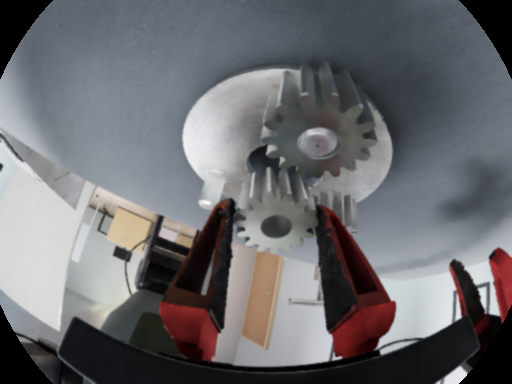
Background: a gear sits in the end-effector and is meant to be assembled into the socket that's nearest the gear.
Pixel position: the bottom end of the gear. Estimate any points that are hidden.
(274, 198)
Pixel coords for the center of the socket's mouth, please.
(284, 171)
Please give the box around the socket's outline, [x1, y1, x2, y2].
[246, 143, 323, 191]
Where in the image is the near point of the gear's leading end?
(276, 166)
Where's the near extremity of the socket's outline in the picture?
(288, 143)
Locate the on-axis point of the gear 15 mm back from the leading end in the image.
(275, 214)
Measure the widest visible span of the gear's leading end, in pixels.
70
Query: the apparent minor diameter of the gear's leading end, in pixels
58
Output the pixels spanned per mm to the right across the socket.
1.5
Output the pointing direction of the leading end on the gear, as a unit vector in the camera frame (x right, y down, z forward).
[0.04, -0.54, 0.84]
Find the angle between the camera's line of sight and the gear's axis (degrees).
34.6
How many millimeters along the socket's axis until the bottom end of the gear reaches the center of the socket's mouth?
21 mm
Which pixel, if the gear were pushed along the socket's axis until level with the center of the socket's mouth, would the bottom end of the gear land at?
(278, 171)
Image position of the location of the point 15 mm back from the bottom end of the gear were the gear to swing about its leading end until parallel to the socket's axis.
(271, 221)
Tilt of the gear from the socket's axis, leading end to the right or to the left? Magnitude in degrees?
7.4 deg left
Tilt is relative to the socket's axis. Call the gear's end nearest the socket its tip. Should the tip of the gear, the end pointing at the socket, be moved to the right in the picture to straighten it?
Yes
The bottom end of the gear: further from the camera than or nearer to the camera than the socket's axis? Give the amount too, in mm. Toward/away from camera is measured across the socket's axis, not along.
1 mm further
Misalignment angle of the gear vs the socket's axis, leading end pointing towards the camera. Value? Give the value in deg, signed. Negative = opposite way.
-28.0
